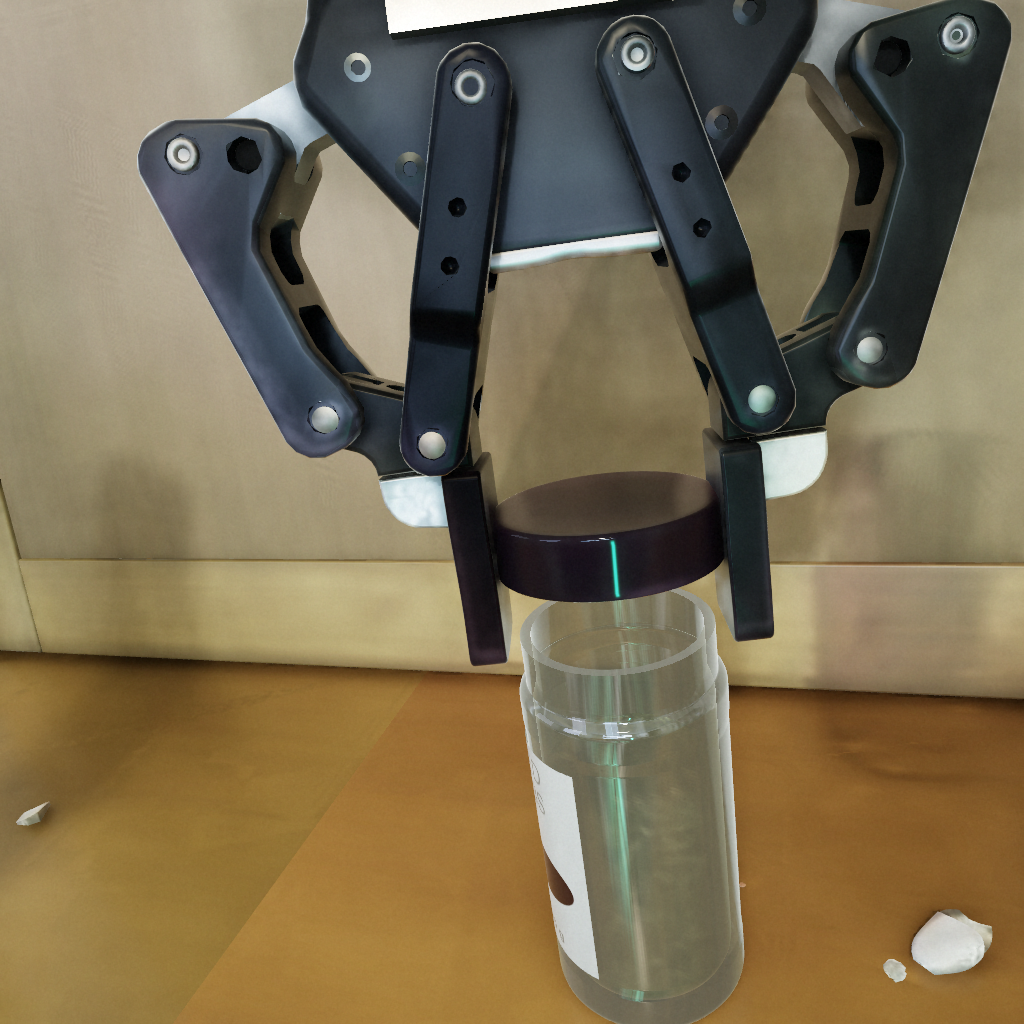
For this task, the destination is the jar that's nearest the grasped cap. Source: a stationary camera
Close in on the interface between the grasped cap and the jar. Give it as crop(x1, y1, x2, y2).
crop(470, 410, 810, 750)
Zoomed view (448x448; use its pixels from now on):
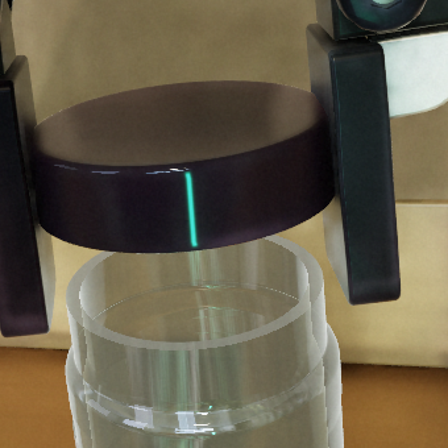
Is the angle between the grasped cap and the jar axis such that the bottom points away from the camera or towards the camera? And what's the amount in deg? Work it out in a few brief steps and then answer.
Bottom at [184, 196]
10 mm back along its center line: [177, 132]
If it were straight, that would be at [177, 134]
The difference has a component of 2.0 px away from the camera
At about 2.47 px/mm, that's 2.0 / 2.47 = 0.8 mm
Its rear end leans asin(0.8 / 10) = 5° that way, so its bottom points towards the camera
Answer: towards, 5 degrees
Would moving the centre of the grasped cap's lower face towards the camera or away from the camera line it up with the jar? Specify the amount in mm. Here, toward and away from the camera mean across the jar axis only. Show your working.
Bottom at [184, 196], jar at [192, 282]
Gap along the axis ≈ 13.3 mm
Pushed straight on, it lands at [192, 276]
Its miss has a component of 5.6 px away from the camera
Scale that way ≈ 3.13 px/mm
Offset = 5.6 / 3.13 = 1.8 mm
Answer: towards, 1.8 mm
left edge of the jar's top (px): [64, 294]
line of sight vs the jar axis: 62 degrees
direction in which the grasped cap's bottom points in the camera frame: [0.13, 0.95, 0.27]
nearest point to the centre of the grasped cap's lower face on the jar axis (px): [183, 201]
